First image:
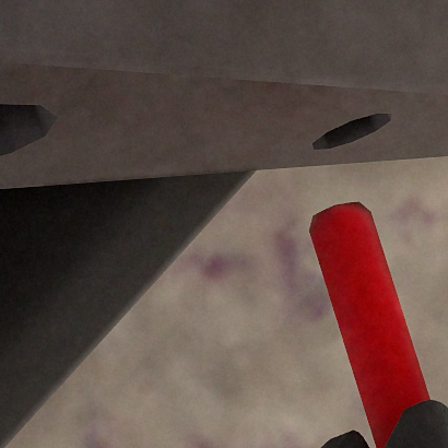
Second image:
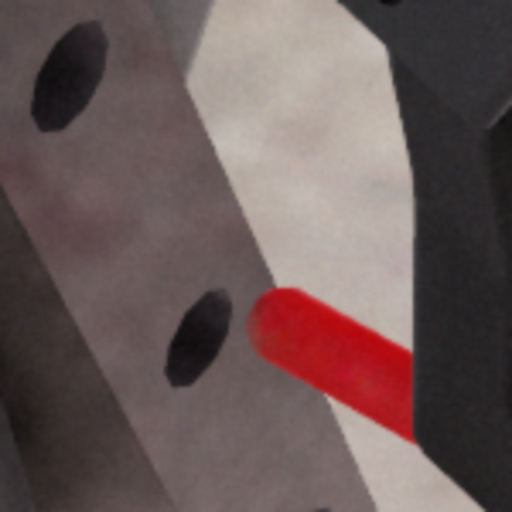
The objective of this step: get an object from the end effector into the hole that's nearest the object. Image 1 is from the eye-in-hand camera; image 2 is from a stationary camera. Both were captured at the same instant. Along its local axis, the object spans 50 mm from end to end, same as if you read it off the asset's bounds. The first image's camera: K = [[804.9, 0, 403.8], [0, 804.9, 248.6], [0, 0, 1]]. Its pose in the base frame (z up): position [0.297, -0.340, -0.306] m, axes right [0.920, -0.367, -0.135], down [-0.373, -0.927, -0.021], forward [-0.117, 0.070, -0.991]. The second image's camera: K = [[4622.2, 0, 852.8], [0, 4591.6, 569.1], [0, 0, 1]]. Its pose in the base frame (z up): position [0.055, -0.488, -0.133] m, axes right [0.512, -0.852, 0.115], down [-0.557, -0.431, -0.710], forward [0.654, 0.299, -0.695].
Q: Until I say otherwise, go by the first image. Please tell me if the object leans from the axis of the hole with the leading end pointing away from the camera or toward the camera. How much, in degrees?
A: 0.0°

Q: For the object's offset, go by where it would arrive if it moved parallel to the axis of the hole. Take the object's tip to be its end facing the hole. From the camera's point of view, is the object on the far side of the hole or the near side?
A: The near side

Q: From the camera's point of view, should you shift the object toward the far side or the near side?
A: The far side

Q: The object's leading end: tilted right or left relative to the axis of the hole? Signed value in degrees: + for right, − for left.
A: 3.9
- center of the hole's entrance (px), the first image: x=352, y=131
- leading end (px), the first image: x=334, y=204
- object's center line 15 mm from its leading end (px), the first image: x=382, y=358
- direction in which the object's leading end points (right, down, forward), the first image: [-0.30, -0.95, 0.07]
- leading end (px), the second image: x=259, y=311
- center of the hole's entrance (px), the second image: x=199, y=338
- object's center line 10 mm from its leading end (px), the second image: x=357, y=366
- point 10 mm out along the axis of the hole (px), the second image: x=298, y=389
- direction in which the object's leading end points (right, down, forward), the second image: [-0.82, -0.46, 0.35]
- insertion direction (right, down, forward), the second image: [-0.85, -0.43, 0.30]
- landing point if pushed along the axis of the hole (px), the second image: x=179, y=270
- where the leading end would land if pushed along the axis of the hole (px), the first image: x=304, y=127

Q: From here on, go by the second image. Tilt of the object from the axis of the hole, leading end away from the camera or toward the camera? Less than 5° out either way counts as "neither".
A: neither

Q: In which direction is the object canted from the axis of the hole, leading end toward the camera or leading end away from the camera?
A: away
